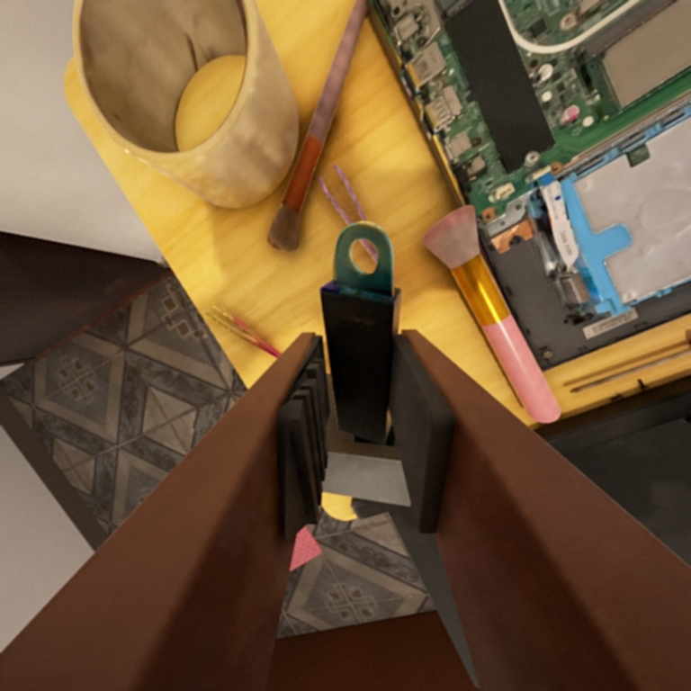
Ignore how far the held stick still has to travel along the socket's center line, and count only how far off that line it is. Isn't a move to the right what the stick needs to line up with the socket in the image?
Yes
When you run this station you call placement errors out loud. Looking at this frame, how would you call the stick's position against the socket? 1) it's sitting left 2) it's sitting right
1
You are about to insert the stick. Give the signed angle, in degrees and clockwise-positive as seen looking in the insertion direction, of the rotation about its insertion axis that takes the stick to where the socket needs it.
-13°
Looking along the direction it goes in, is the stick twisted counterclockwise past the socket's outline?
No.
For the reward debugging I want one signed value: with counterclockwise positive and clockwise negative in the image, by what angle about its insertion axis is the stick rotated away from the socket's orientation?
-13°
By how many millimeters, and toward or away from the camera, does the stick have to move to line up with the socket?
6.4 mm away from the camera.
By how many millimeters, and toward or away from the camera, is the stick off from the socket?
6.4 mm toward the camera.
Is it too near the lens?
Yes
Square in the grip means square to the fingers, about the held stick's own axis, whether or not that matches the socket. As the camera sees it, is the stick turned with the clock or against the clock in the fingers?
with
